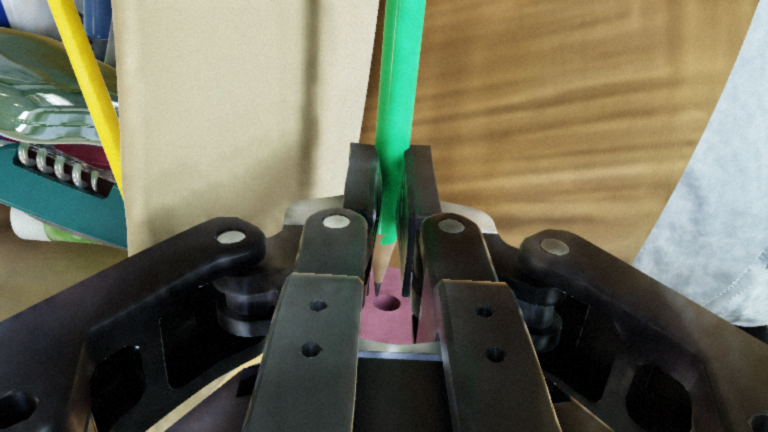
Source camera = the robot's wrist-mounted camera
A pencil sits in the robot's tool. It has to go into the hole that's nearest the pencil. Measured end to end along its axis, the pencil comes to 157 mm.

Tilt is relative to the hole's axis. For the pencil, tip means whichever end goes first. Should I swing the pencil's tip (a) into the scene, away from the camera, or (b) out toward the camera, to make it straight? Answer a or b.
b
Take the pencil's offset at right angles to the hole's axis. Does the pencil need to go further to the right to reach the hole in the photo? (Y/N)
Y
